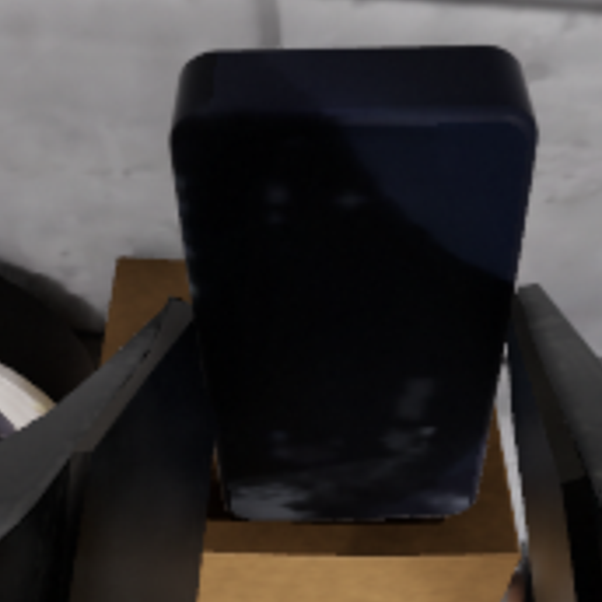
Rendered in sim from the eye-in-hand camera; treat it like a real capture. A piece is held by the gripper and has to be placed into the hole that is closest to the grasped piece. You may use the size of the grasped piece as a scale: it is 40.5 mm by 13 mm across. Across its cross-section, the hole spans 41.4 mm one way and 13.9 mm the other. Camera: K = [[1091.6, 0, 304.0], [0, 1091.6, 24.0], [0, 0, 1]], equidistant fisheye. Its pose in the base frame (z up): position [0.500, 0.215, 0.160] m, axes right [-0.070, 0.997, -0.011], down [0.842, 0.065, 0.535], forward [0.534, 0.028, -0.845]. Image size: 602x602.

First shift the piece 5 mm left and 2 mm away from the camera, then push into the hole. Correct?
Not yet. Tilt the piece's rear end 4.9 deg right and 3.6 deg away from the camera, pivoting on its leading end. Then make that move, and guide it straight in.

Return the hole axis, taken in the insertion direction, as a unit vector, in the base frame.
[1.00, 0.00, 0.00]

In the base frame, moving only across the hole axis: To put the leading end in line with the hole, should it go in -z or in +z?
-z
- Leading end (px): (349, 489)
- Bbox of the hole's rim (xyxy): [197, 452, 446, 524]
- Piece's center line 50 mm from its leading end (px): (351, 296)
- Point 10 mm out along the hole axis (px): (326, 457)
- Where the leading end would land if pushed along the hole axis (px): (346, 503)
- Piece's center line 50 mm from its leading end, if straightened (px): (386, 283)
